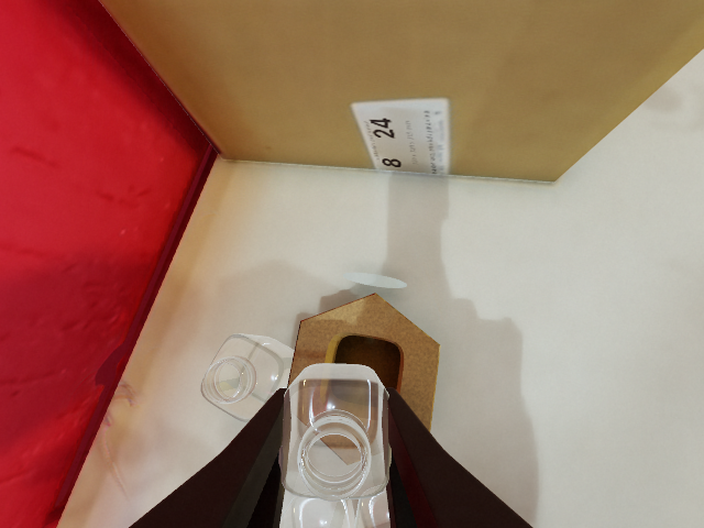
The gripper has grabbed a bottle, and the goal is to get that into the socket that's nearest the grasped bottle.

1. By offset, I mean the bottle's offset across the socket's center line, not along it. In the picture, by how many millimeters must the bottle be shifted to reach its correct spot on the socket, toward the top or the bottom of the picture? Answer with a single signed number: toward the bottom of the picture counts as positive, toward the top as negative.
-9.8 mm

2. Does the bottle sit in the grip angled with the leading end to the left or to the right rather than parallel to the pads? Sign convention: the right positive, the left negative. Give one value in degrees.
0

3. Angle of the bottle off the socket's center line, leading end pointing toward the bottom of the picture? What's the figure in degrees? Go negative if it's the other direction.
-4

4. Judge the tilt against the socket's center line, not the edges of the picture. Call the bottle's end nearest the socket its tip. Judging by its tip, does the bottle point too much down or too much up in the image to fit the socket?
up

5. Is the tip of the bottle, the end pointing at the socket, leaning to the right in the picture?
No

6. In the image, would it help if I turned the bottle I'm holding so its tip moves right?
Yes

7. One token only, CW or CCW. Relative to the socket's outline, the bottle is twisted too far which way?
CCW

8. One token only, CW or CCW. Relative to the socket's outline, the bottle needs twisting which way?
CW

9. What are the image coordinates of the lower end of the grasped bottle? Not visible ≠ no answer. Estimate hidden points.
(338,403)

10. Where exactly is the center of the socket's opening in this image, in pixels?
(362,375)

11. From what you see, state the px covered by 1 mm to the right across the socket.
2.6

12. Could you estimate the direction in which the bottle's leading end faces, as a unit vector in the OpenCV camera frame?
[-0.02, 0.16, 0.99]

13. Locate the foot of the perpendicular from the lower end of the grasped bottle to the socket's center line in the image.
(361,375)

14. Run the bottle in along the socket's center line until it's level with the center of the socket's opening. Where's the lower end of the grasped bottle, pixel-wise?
(339,401)
